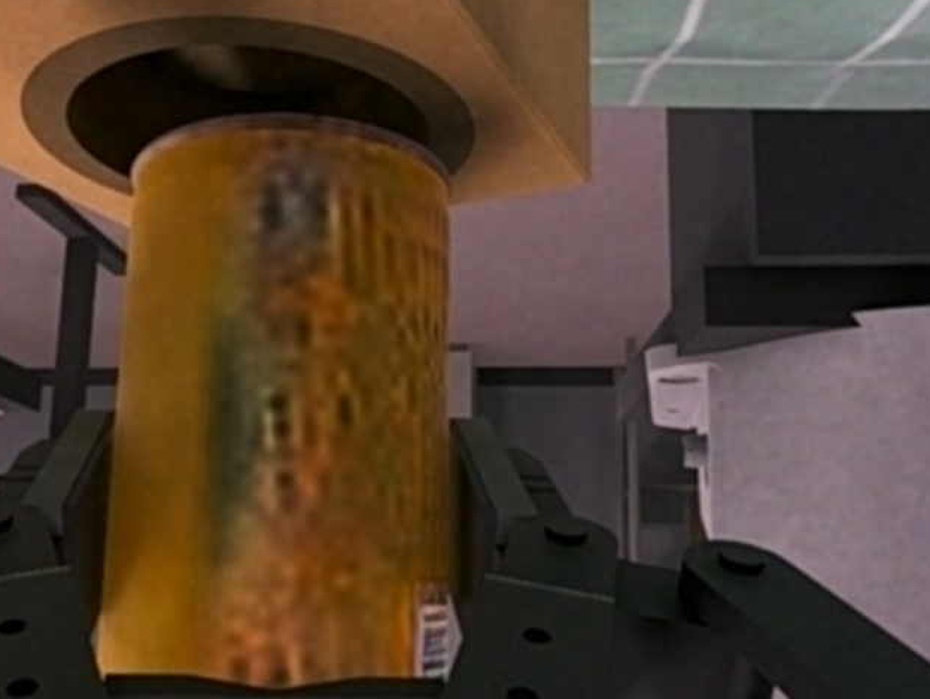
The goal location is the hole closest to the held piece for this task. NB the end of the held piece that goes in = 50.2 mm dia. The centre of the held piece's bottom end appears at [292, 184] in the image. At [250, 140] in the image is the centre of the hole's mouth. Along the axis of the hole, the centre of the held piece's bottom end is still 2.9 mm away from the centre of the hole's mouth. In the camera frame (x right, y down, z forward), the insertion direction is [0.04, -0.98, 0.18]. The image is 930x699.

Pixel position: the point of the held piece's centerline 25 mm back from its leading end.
[286, 338]
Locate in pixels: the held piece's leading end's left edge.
[132, 175]
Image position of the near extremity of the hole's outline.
[250, 45]
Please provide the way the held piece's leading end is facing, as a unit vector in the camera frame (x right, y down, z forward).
[0.03, -0.98, 0.18]
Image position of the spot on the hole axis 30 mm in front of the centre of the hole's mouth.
[239, 335]
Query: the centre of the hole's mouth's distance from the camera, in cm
15.4 cm
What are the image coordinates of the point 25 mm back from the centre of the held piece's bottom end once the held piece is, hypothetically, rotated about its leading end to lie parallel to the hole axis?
[285, 338]
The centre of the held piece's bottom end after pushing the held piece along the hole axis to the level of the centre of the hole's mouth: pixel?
[293, 167]
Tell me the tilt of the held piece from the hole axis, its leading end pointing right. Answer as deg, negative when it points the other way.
0
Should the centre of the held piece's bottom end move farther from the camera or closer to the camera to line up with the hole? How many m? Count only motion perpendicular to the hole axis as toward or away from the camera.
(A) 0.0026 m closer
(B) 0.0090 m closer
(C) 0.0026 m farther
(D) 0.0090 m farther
B
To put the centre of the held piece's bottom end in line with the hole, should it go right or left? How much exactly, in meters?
0.0068 m left
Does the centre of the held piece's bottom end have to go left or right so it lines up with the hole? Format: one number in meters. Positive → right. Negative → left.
-0.0068
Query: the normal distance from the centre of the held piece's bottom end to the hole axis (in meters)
0.0113
